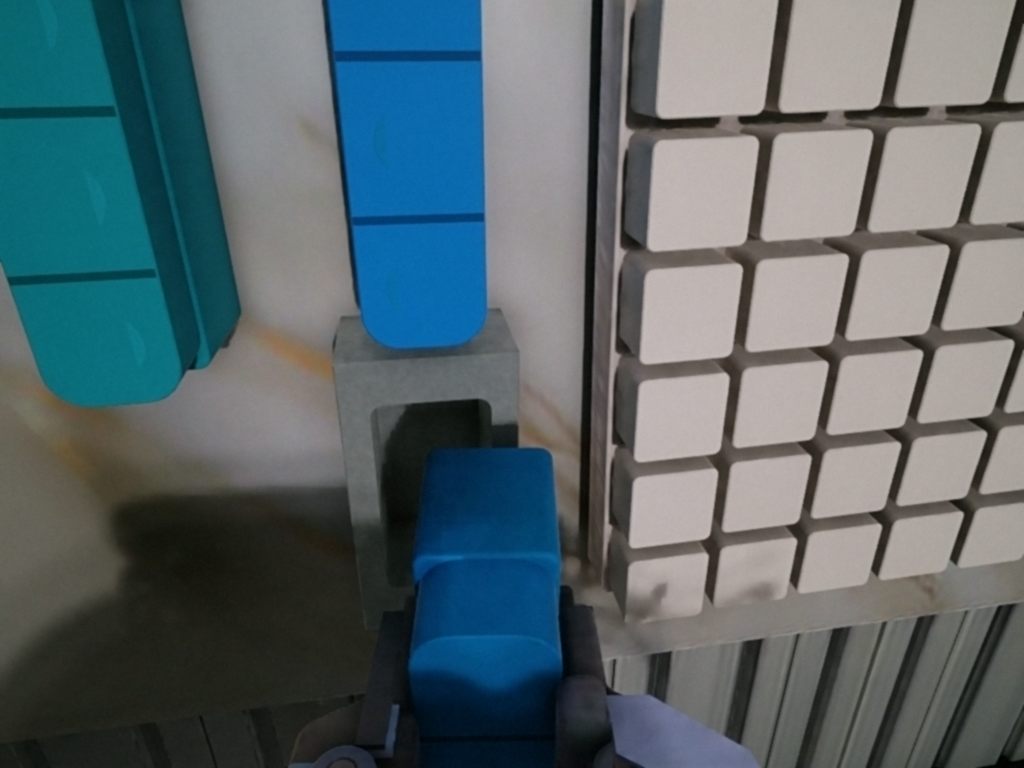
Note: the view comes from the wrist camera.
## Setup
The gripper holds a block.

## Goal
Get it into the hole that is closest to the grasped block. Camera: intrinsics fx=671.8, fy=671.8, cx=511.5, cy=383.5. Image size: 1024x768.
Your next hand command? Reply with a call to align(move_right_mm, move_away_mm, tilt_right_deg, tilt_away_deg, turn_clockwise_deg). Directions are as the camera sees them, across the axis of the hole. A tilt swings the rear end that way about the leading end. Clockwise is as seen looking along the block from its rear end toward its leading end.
align(-13.6, -2.2, 9, -3, 1)
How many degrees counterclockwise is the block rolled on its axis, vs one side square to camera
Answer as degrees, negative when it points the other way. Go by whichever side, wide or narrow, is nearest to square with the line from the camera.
2
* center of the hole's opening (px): (436, 498)
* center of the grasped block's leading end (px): (491, 542)
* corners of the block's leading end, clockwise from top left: (424, 447), (553, 446), (547, 621), (439, 623)
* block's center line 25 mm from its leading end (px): (490, 614)
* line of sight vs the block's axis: 43 degrees
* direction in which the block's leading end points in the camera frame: [-0.01, -0.50, 0.86]
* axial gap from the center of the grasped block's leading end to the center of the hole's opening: 21.5 mm
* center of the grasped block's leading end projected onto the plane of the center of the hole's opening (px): (481, 497)
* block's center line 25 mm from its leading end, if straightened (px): (504, 608)
